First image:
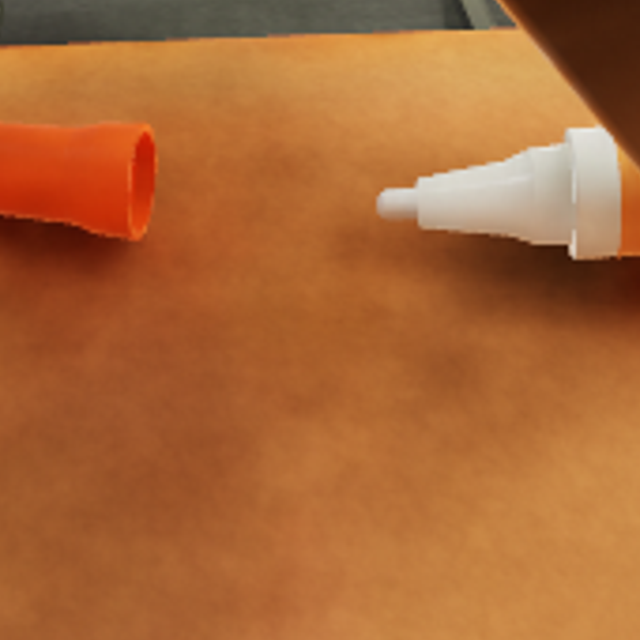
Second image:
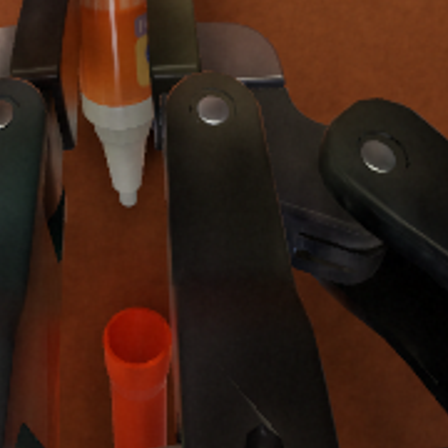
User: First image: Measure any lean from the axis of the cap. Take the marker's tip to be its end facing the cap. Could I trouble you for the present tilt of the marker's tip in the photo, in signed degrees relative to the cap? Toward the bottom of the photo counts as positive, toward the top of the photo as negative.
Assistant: +7°
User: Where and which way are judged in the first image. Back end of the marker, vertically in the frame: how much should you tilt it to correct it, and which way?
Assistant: 7°, down
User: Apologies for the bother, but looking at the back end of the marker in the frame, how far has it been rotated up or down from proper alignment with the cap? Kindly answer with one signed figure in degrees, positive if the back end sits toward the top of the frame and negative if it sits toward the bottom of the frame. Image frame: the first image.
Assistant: +7°
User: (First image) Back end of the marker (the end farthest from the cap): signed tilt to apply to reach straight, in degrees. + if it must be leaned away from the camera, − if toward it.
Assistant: 4°
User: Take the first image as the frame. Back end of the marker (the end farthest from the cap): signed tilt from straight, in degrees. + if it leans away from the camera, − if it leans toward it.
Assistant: -4°
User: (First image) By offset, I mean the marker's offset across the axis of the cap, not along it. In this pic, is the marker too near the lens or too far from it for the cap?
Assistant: Too far
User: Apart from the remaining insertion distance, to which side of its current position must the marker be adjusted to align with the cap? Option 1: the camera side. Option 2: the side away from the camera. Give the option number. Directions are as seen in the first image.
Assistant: 1
